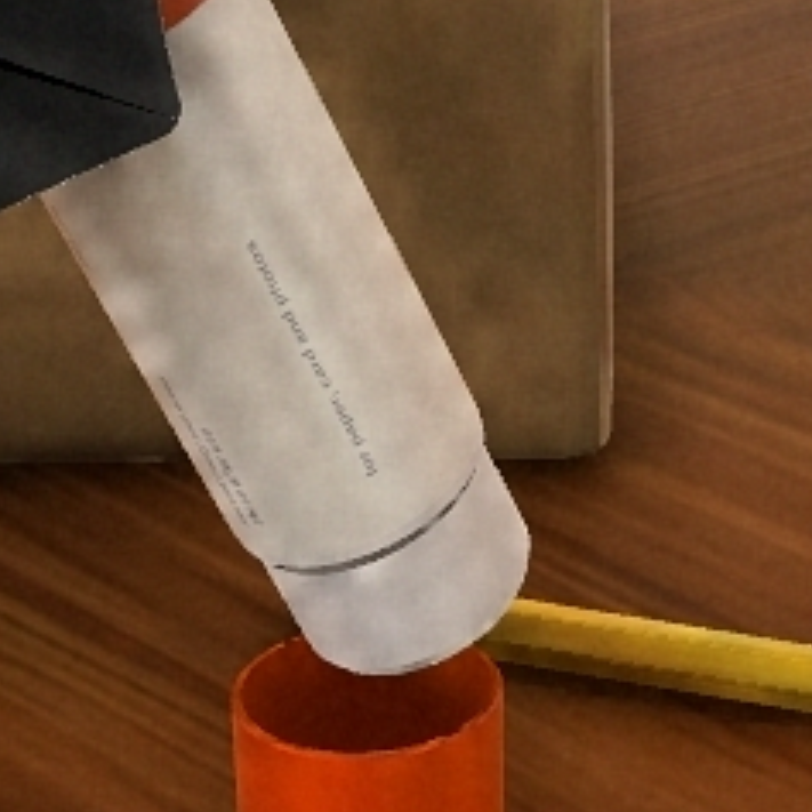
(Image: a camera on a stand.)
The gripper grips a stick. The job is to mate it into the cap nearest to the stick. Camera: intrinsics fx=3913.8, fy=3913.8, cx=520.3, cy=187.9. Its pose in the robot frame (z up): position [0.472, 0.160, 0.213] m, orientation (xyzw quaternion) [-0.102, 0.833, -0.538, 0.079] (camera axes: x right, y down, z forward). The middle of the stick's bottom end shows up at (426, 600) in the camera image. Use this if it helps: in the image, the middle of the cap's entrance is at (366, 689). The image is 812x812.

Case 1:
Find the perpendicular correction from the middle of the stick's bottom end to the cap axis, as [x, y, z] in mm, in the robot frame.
[5.6, 3.8, 0.0]
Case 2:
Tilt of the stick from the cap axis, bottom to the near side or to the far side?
far side
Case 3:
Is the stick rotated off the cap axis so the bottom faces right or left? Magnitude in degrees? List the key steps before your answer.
Bottom at (426, 600)
50 mm back along its center line: (222, 231)
If it were straight, that would be at (410, 148)
The difference has a component of 190.4 px left
At about 10.5 px/mm, that's 190.4 / 10.5 = 18.1 mm
Its top leans asin(18.1 / 50) = 21° that way, so its bottom points right
So: right, 21°
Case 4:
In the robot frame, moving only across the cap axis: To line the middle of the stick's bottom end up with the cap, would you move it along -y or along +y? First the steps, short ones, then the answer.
Move right ≈ -6.5 mm, along [-0.95, -0.30, 0.00]
Move to the far side ≈ -2.0 mm, along [0.30, -0.95, 0.00]
y: -6.5 × -0.3 + -2.0 × -0.95 = 3.8 mm
So: +y
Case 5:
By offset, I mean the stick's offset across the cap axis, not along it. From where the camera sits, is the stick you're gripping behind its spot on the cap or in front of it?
Behind
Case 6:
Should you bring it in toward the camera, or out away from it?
In toward the camera
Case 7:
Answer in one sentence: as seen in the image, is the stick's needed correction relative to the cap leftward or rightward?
Its needed correction is leftward.
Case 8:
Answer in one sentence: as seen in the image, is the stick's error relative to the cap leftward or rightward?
Its error is rightward.
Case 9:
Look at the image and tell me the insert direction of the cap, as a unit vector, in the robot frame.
[0.00, 0.00, -1.00]
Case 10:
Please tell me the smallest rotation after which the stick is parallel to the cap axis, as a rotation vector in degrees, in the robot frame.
[16, -17, 0]
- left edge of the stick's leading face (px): (323, 636)
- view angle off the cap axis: 59°
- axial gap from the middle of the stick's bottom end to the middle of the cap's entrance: 8.9 mm
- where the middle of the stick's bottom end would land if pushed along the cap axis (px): (429, 676)
